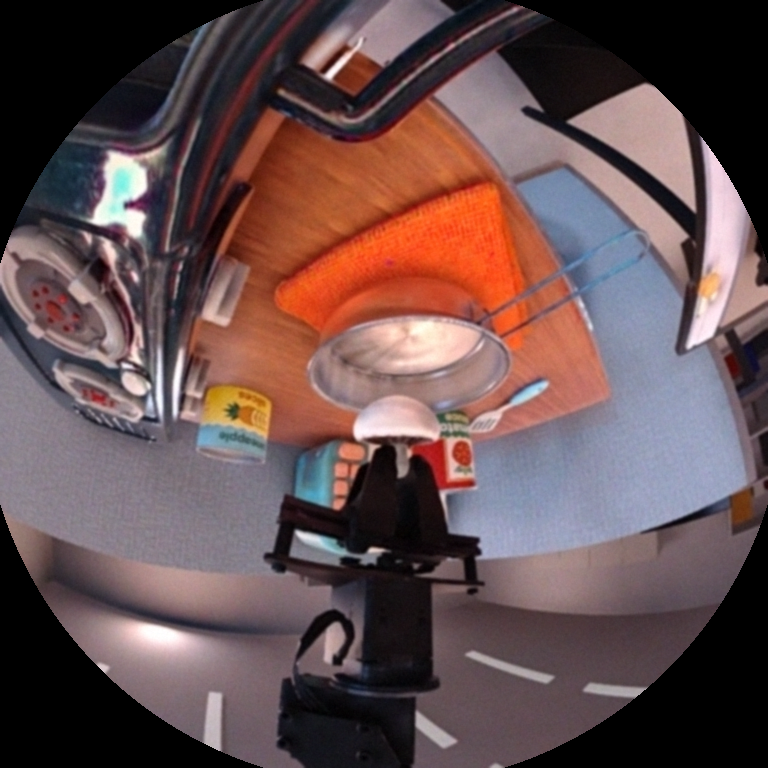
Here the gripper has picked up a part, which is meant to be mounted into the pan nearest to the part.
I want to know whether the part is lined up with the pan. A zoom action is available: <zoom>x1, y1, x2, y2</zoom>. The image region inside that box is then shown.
<zoom>220, 180, 580, 540</zoom>
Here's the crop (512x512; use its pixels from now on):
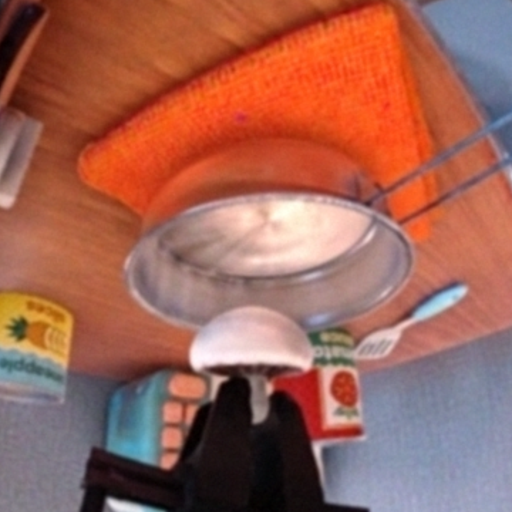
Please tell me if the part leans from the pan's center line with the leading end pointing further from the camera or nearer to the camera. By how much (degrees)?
Nearer, 7°
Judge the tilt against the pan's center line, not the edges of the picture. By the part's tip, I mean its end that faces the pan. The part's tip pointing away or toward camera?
toward
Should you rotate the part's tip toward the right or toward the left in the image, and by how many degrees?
Toward the left, 3°
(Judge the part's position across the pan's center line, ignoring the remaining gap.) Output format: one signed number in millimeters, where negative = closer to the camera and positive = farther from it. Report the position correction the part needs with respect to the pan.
-16.2
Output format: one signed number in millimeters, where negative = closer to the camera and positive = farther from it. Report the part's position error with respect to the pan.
16.2
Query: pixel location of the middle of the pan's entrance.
(268, 288)
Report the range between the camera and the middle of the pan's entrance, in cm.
13.6 cm
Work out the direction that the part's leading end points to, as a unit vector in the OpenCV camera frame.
[0.02, -0.94, 0.33]
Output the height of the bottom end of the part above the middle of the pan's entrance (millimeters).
0.1 mm
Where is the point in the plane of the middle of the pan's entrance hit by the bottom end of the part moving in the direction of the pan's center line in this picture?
(251, 308)
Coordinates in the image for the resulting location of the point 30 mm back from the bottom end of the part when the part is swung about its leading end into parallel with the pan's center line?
(255, 385)
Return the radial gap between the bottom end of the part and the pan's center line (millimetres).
17.4 mm
